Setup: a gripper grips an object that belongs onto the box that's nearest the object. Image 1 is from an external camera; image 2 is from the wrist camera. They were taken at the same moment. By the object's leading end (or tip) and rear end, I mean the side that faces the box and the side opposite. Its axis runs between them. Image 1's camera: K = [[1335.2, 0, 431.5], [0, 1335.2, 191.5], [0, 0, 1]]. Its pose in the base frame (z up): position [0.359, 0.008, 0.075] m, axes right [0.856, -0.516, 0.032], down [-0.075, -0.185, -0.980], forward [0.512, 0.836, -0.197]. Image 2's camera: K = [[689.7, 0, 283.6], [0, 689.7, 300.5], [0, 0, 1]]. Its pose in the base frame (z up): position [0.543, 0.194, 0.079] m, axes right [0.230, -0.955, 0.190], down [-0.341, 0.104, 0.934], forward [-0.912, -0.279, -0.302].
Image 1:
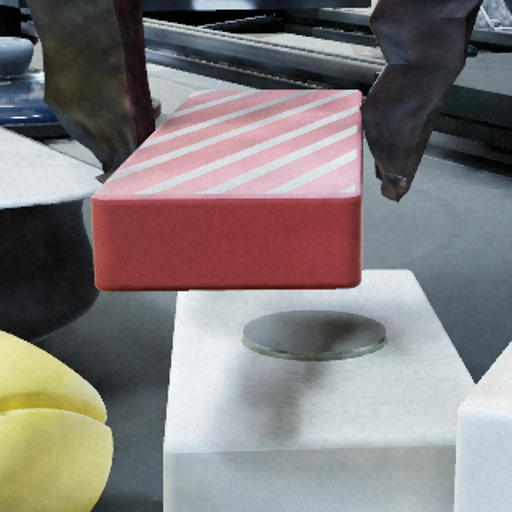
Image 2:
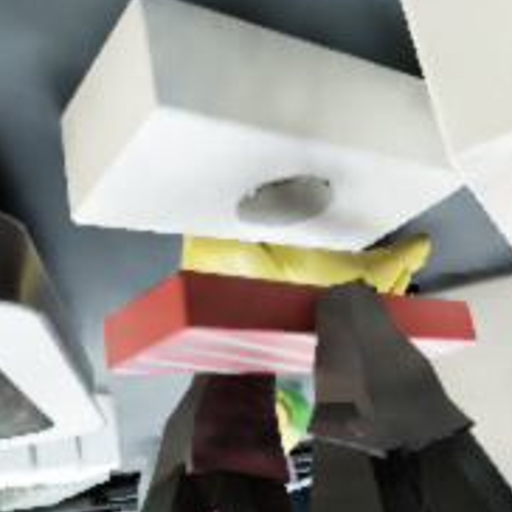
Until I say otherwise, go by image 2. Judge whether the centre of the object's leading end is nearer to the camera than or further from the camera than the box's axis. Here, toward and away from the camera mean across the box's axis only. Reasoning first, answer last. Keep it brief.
Image 2: leading end at [308, 309], box at [287, 205]
Image 1: leading end at [258, 206], box at [316, 330]
Let g be the gap along the axis, d the offset away from image 2's camera, and s the offset to the right in image 2
s ≈ -0.3 mm
In image 2 it looks 20.1 mm out along the axis: 0.9 g + 0.43 d = 20.1
In image 1 it looks -7.1 mm across the axis (right is positive): -0.7 d + 0.71 s = -7.1
Solving: g = 17.6 mm, d = 9.8 mm
=> further
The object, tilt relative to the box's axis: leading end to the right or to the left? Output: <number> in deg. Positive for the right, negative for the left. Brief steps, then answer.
Leading end at [308, 309]
10 mm back along its center line: [317, 360]
If it were straight, that would be at [318, 359]
The difference has a component of 1.0 px to the left
At about 5.34 px/mm, that's 1.0 / 5.34 = 0.2 mm
Its rear end leans asin(0.2 / 10) = 1° that way, so its leading end points to the right
=> 1
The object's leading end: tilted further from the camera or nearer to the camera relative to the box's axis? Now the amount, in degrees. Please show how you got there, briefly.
If it were straight, the object would be seen about 74° from end-on
It's seen about 75° from end-on
Its rear end leans 75 - 74 = 1° further from the camera, so its leading end points nearer to the camera
=> nearer, 1°
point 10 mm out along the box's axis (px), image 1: [317, 254]
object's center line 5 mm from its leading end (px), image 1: [257, 165]
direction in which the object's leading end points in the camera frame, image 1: [0.00, 0.98, 0.20]
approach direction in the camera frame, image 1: [-0.03, 0.98, 0.20]
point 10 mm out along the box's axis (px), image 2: [298, 254]
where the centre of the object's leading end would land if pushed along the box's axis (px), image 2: [290, 226]
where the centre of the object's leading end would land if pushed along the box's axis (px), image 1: [257, 346]
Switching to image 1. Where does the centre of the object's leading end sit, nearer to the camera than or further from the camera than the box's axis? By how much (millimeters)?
nearer, 6.6 mm
